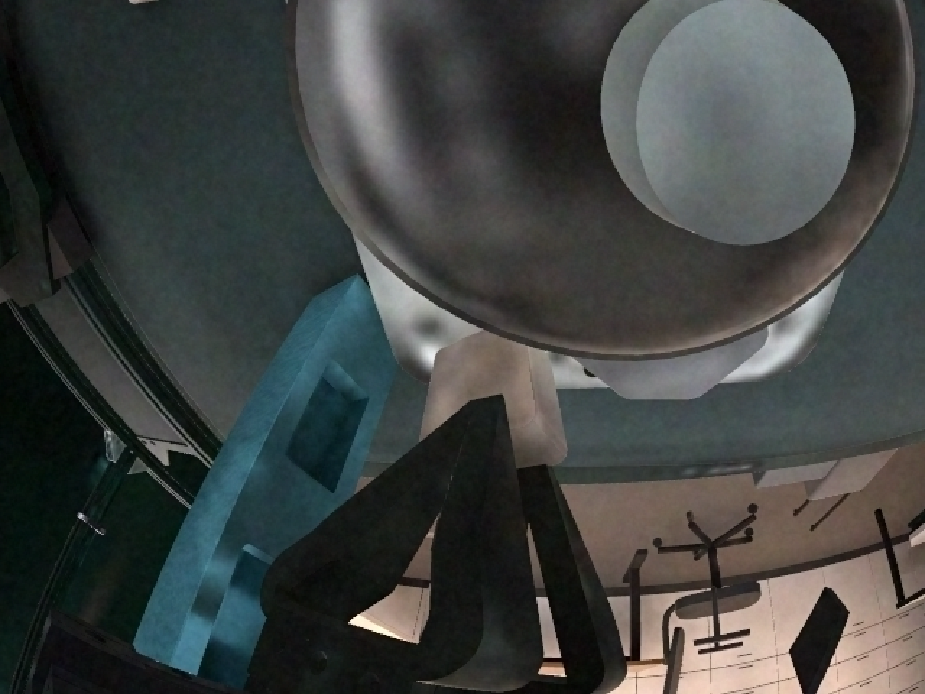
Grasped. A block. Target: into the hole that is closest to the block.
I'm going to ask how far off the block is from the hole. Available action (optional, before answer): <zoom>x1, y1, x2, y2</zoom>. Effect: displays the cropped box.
<zoom>230, 250, 610, 630</zoom>
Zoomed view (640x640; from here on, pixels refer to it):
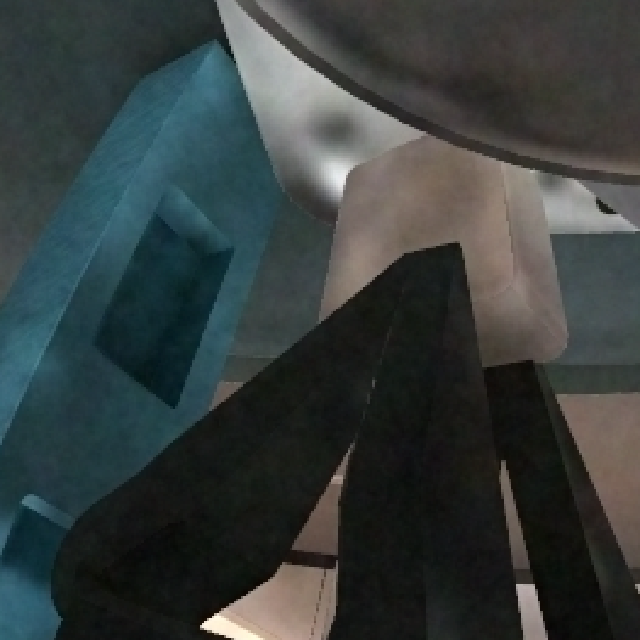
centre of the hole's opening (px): (170, 290)
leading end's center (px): (362, 276)
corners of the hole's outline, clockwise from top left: (170, 179), (235, 247), (175, 410), (89, 344)
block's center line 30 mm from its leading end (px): (501, 229)
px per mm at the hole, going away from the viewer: 3.3
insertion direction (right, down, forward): [-0.85, 0.29, 0.44]
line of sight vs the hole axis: 44°
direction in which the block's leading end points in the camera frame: [-0.83, 0.34, 0.43]
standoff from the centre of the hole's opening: 39.5 mm
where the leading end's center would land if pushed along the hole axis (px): (216, 310)
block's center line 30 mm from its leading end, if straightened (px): (504, 239)
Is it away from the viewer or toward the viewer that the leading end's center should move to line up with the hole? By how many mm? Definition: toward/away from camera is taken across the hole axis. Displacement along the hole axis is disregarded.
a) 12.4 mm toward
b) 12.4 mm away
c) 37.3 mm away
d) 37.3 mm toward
a
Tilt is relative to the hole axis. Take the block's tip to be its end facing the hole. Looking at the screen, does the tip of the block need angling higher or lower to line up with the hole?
Higher
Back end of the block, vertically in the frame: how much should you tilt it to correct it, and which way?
4°, down
